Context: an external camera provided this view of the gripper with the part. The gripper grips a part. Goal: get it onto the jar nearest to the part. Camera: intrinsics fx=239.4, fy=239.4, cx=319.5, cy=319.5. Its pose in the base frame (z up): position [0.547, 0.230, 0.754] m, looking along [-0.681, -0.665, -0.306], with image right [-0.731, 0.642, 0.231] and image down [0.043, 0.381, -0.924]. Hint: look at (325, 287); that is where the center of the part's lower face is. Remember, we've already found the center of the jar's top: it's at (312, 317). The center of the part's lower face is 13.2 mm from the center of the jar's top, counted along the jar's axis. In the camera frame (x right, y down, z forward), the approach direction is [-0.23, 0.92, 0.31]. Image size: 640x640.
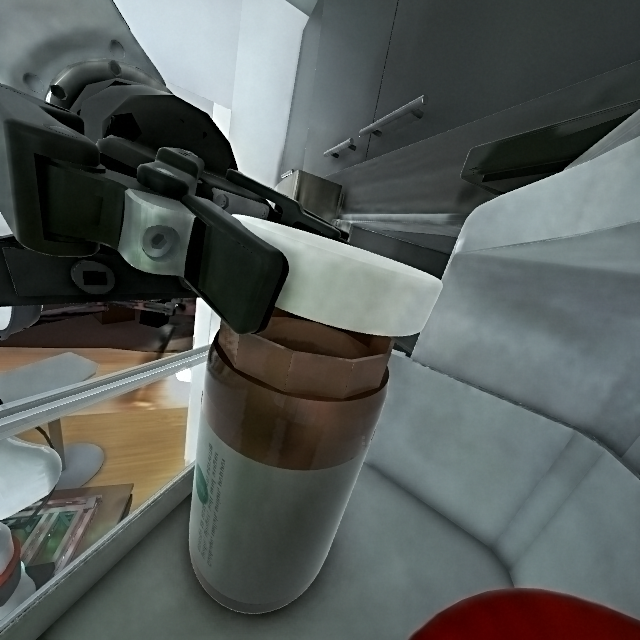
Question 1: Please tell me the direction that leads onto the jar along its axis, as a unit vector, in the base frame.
[0.00, 0.00, -1.00]

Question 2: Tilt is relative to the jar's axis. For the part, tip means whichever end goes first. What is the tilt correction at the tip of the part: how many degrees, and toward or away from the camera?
3° toward the camera

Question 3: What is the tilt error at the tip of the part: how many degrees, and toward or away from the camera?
3° away from the camera

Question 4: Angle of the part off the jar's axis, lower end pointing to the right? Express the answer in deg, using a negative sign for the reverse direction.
-3

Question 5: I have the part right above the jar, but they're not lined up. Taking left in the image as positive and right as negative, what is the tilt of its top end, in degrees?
-3°

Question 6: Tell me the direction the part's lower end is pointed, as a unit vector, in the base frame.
[0.01, -0.08, -1.00]

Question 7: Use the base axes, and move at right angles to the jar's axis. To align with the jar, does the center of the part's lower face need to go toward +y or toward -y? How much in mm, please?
-y, 2.6 mm

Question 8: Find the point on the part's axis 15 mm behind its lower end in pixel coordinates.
(337, 248)

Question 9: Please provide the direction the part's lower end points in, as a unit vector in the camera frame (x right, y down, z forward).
[-0.29, 0.89, 0.35]

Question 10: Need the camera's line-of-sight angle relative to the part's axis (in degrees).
77°

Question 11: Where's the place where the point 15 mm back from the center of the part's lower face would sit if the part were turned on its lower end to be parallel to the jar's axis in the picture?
(335, 247)

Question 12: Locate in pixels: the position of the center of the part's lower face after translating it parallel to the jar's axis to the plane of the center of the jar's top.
(317, 320)
